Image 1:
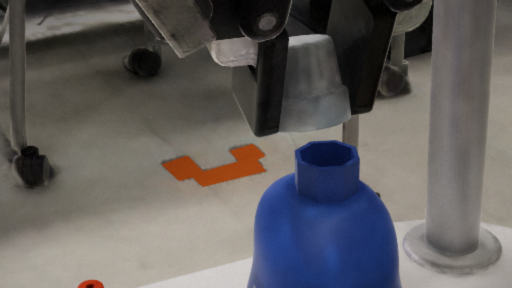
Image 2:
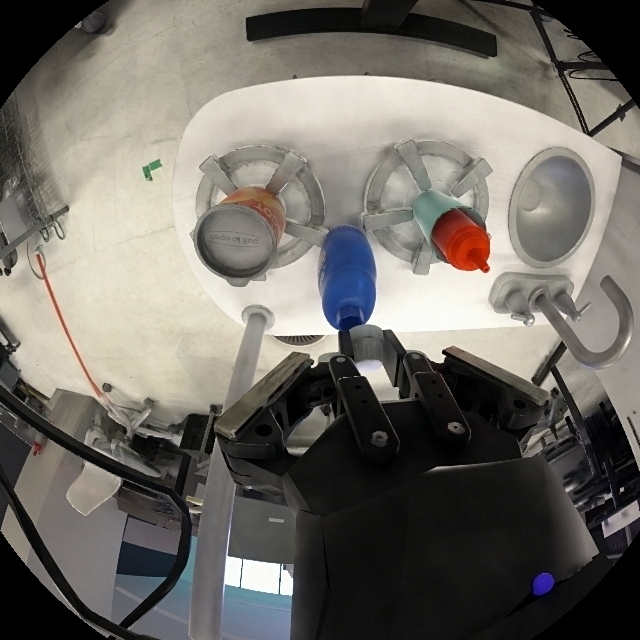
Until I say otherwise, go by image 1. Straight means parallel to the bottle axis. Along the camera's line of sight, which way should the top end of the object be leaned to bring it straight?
Toward the camera

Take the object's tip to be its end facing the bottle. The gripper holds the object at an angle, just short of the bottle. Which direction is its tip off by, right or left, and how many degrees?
Right, 7 degrees

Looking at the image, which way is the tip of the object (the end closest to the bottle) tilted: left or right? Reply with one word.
right

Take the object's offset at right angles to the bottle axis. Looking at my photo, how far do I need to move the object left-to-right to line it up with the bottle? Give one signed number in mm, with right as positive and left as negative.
+5.6 mm

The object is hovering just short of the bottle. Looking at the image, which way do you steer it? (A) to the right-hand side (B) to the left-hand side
A

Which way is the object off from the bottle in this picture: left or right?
left

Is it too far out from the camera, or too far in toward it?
Too far in toward the camera, 7.6 mm.

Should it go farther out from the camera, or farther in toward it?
Farther out from the camera, 7.6 mm.

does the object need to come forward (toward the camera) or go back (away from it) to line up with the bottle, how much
back, 7.6 mm
